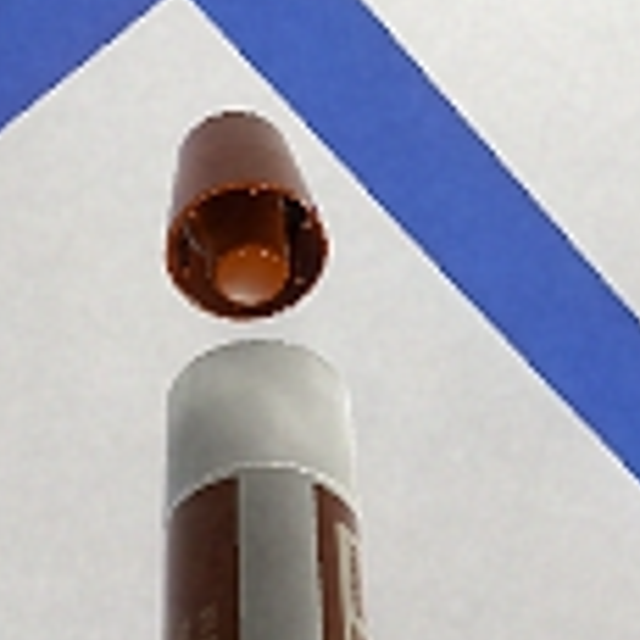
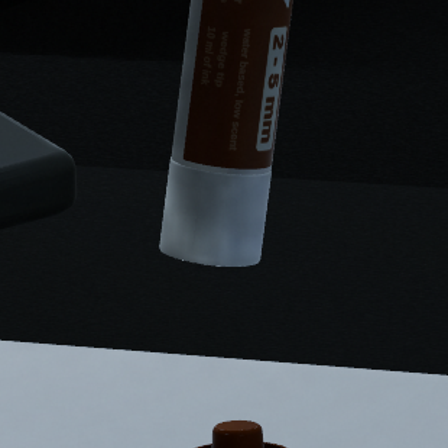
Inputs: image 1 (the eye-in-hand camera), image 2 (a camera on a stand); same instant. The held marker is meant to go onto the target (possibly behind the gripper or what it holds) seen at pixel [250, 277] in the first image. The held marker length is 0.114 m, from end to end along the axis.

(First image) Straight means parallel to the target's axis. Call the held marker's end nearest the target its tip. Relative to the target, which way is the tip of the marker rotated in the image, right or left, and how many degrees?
Right, 4 degrees

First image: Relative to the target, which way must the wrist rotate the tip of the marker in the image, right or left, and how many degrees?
Left, 4 degrees

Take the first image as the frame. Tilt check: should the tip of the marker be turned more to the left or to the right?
left

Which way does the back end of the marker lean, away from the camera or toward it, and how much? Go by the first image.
Away from the camera, 8 degrees.

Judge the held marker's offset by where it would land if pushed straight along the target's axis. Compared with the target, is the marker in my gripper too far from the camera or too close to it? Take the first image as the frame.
It's too close to the camera.

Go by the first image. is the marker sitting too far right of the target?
no

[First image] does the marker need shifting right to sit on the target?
yes

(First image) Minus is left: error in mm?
-1.0 mm
